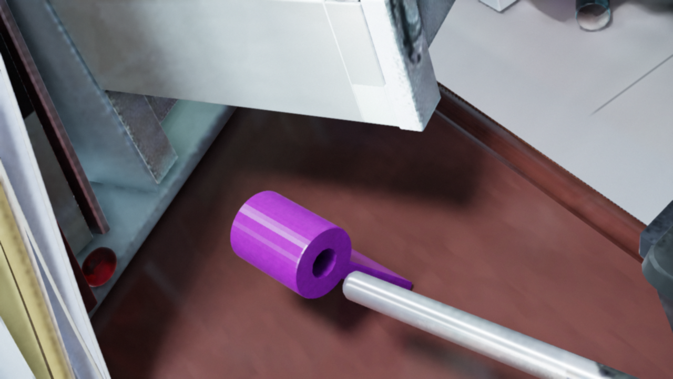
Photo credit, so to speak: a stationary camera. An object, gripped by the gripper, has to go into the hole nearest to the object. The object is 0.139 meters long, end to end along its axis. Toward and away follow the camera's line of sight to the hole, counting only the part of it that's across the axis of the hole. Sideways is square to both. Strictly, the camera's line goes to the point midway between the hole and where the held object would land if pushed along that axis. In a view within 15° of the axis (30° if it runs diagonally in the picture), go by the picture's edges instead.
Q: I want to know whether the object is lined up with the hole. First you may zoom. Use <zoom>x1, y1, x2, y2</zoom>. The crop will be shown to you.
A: <zoom>260, 199, 440, 379</zoom>
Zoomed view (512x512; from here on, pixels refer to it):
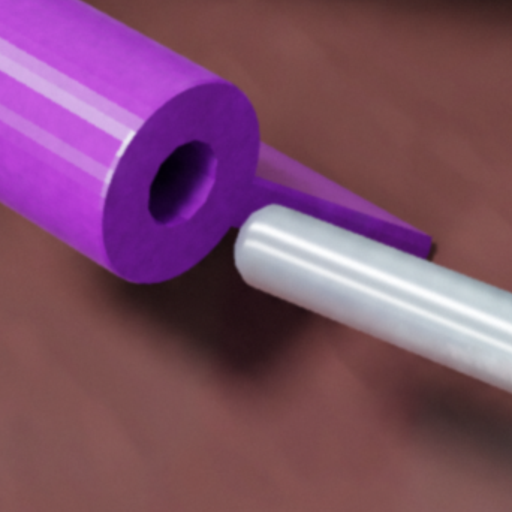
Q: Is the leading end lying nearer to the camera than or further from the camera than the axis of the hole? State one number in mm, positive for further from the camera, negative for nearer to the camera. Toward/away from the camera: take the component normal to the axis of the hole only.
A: -1.2
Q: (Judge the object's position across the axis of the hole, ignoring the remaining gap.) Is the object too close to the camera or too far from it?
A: Too close
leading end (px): (253, 240)
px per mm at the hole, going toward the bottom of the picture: 8.6
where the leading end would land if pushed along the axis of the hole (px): (171, 191)
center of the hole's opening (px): (182, 183)
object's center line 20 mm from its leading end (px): (386, 293)
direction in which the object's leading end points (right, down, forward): [-0.72, -0.23, 0.66]
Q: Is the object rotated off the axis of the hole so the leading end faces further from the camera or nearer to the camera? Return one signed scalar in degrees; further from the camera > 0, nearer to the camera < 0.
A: 4
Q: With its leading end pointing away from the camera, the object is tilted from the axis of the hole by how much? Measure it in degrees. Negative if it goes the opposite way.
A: 4
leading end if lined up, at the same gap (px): (264, 232)
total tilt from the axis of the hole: 8 degrees
